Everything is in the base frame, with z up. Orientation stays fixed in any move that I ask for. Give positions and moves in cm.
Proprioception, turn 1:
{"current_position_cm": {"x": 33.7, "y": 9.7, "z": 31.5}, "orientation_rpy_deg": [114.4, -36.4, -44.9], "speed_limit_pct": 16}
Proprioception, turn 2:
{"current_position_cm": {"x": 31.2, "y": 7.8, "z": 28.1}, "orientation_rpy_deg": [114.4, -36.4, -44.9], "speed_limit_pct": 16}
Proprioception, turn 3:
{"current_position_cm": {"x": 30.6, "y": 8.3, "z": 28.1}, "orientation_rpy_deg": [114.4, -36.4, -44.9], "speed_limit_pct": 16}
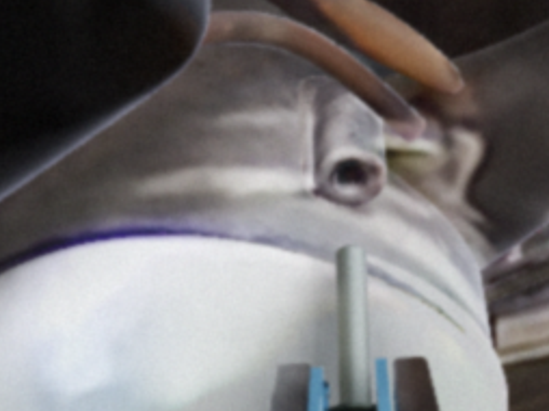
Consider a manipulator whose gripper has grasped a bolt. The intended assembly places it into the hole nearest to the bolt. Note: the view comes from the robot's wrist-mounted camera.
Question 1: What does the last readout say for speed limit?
16%
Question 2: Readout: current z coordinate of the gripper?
28.1
